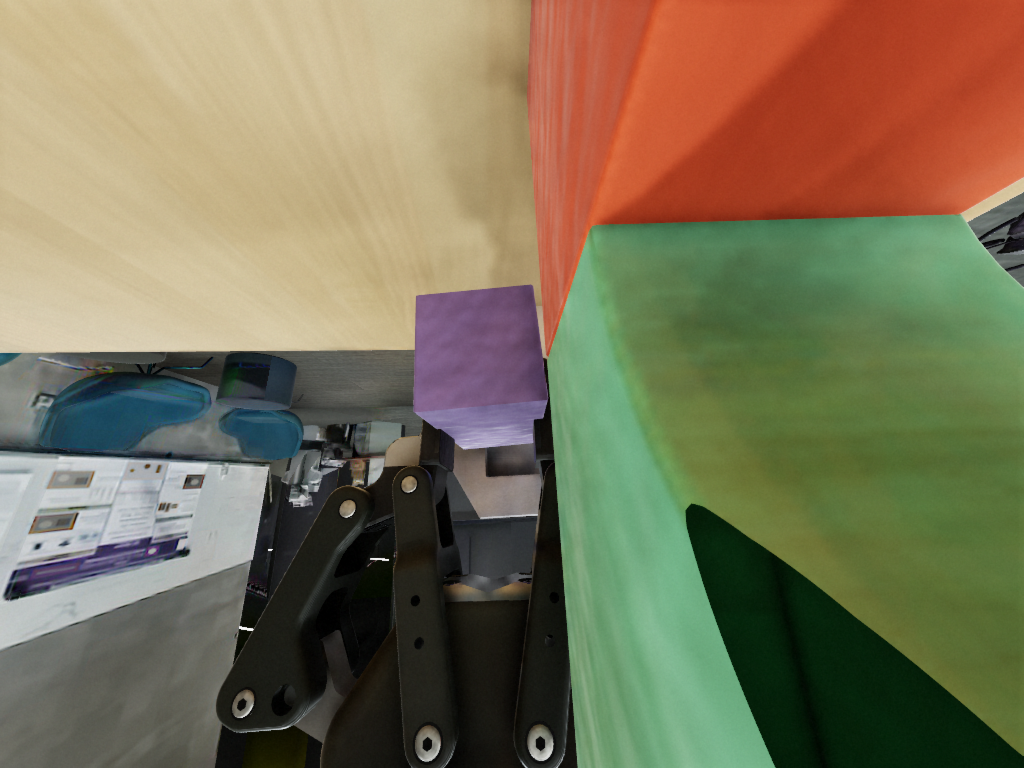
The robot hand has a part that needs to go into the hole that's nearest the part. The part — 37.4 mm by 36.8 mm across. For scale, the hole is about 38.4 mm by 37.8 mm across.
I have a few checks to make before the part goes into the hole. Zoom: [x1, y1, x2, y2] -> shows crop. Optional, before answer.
[380, 350, 610, 580]
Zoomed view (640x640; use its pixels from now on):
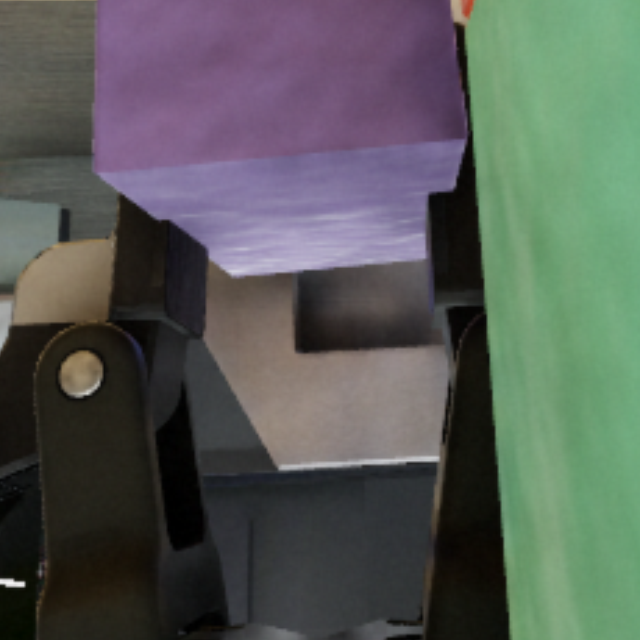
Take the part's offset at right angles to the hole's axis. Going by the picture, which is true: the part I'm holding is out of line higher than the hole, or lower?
higher
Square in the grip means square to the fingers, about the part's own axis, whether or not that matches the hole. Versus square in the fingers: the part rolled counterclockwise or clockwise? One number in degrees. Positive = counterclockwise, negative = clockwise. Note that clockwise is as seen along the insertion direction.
+3
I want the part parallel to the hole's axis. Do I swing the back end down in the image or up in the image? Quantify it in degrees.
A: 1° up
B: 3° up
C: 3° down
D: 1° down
C
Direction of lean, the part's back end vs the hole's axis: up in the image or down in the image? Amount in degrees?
Up, 3°
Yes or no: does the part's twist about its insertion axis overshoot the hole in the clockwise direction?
No
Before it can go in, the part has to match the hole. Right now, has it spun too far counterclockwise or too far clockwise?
counterclockwise
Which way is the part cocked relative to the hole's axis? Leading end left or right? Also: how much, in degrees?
Right, 2°
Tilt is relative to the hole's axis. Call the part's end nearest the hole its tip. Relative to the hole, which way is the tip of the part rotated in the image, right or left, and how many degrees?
Right, 2 degrees
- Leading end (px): (326, 165)
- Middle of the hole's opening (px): (390, 242)
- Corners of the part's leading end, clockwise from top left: (224, 81), (414, 63), (437, 257), (231, 277)
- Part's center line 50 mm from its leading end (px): (296, 68)
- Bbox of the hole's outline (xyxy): [288, 138, 500, 353]
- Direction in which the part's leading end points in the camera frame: [0.03, 0.33, 0.94]
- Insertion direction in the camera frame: [0.00, 0.28, 0.96]
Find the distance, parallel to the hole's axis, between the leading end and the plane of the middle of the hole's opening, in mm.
Hard to tell from nearly end-on: probably 4 to 22 mm. A side view would settle it.
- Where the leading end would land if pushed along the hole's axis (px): (328, 173)
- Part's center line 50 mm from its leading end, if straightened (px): (309, 89)
